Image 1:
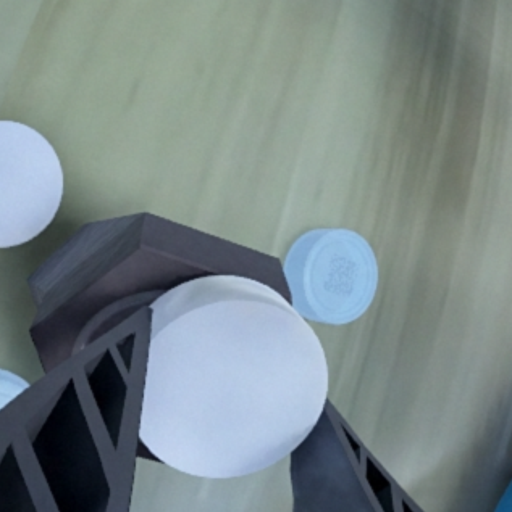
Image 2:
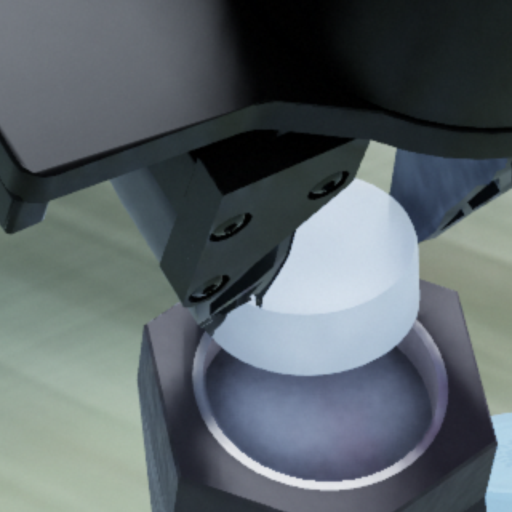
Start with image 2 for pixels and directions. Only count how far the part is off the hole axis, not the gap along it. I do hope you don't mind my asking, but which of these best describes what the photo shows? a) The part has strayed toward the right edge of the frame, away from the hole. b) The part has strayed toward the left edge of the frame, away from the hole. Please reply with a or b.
b

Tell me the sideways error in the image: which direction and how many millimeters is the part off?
Left, 3.7 mm

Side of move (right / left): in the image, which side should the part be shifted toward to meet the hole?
Right

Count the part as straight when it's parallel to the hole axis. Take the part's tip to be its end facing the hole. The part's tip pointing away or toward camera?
toward

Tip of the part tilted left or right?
Right

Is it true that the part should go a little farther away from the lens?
No

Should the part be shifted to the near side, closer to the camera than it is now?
Yes

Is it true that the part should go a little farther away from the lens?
No
